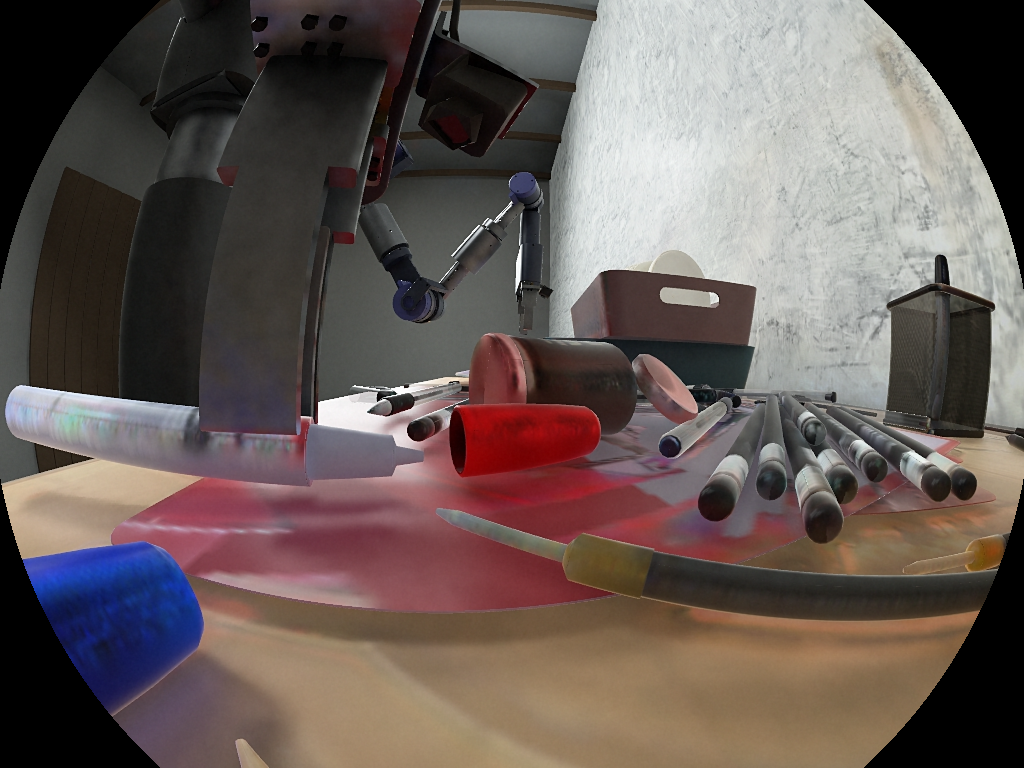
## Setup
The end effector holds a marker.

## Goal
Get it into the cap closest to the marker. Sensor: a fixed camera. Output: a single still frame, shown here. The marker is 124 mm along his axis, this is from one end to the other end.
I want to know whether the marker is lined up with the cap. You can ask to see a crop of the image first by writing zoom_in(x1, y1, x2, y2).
zoom_in(300, 290, 530, 520)
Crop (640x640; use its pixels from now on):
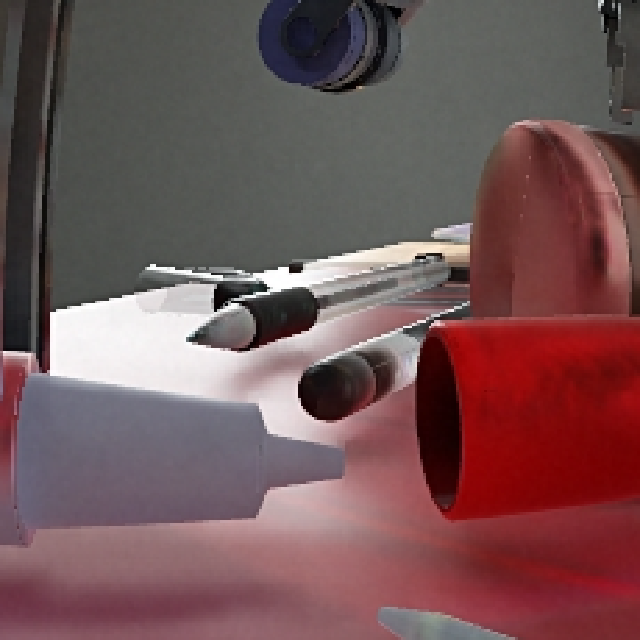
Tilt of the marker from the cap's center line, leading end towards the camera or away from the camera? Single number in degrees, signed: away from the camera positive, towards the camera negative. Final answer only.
-0.6
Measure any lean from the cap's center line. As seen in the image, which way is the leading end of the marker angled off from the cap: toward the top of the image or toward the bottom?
bottom
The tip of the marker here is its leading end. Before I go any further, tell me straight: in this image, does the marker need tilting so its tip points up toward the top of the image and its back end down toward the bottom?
Yes
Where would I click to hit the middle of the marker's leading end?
(342, 463)
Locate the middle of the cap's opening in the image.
(437, 421)
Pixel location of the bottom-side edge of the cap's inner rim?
(444, 507)
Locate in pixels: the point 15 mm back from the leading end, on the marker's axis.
(150, 456)
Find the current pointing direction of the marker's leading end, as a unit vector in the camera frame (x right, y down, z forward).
[0.92, 0.07, 0.38]
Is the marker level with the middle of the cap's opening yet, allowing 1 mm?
no
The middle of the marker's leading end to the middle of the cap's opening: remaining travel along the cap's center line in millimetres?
8 mm
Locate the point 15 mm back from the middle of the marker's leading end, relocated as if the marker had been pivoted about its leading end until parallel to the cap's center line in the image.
(150, 473)
